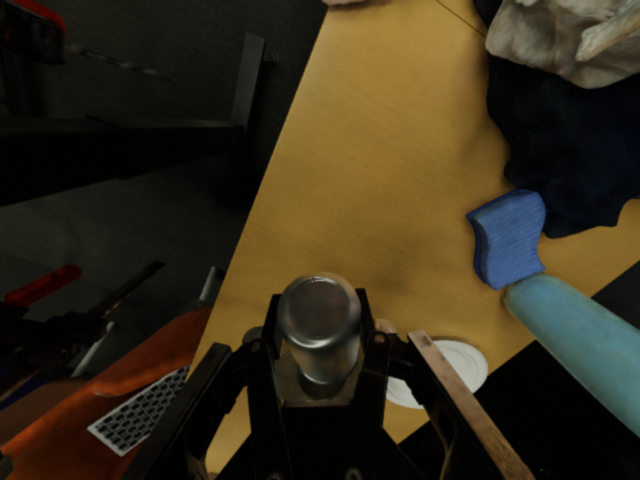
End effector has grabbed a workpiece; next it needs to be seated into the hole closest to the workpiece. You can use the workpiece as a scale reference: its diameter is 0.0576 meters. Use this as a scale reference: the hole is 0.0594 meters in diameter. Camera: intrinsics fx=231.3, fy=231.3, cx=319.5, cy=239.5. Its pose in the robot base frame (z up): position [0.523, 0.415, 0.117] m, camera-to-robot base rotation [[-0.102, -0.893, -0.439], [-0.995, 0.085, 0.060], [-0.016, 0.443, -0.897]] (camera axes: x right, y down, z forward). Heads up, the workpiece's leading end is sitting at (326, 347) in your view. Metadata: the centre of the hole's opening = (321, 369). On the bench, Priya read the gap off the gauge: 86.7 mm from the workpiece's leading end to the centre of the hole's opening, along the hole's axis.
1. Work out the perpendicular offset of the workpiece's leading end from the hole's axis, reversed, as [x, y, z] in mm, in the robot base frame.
[3.0, 12.5, -10.3]
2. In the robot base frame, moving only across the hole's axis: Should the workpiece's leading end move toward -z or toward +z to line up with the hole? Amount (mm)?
10.3 mm -z
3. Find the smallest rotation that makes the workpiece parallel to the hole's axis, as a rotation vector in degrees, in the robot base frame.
[0, 6, 1]
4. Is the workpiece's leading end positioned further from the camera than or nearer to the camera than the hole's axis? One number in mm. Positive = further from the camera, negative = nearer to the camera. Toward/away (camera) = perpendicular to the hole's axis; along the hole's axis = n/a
-13.2
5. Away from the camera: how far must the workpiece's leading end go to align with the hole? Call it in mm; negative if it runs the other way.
13.2
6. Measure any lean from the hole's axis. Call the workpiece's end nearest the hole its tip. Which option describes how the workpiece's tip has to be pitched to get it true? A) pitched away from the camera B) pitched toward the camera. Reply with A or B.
B
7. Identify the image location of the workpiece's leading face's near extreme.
(335, 383)
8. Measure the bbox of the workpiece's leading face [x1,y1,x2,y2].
[294, 315, 359, 385]
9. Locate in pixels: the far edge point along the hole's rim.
(316, 345)
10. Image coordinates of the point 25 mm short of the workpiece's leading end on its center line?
(324, 337)
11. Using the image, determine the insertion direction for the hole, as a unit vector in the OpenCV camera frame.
[0.10, 0.74, 0.67]
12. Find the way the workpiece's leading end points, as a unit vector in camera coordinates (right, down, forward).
[0.09, 0.66, 0.75]
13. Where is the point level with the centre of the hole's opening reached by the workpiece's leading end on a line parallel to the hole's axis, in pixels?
(333, 379)
